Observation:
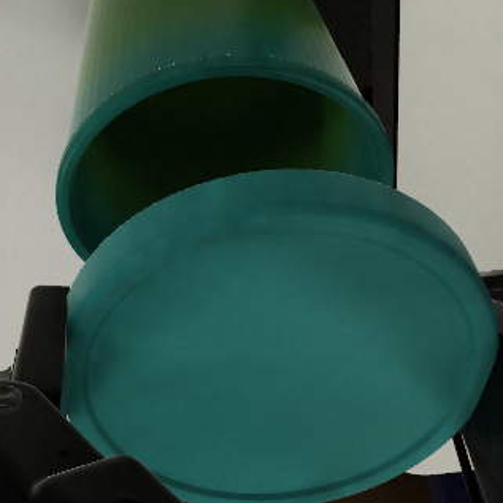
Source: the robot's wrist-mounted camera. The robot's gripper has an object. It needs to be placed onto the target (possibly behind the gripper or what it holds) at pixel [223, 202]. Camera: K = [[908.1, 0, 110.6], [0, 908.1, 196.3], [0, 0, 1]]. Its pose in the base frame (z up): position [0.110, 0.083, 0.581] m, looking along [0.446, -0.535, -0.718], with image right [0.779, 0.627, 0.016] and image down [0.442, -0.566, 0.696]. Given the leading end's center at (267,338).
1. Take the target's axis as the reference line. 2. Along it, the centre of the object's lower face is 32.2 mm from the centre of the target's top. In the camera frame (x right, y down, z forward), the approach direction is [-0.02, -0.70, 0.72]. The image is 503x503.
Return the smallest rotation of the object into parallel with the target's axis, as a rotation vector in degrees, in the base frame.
[5, 5, 0]
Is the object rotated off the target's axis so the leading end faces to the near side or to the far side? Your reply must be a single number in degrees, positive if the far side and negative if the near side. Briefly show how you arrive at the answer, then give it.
Leading end at (267,338)
10 mm back along its center line: (276,382)
If it were straight, that would be at (276,387)
The difference has a component of 4.5 px to the near side
At about 3.42 px/mm, that's 4.5 / 3.42 = 1.3 mm
Its back end leans asin(1.3 / 10) = 7° that way, so its leading end points to the far side
Answer: 7
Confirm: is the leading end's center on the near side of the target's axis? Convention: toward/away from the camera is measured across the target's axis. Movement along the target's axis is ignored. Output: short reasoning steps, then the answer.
Leading end at (267,338), target at (223,202)
Gap along the axis ≈ 32.2 mm
Pushed straight on, it lands at (245,208)
Its miss has a component of 9.1 px to the far side
Scale that way ≈ 3.55 px/mm
Offset = 9.1 / 3.55 = 2.6 mm
Answer: no
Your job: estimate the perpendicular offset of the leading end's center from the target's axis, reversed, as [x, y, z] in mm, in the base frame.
[-4.5, -1.4, 0.0]
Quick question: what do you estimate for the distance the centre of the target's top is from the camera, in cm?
18.1 cm
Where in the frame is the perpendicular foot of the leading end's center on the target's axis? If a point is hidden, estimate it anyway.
(243,333)
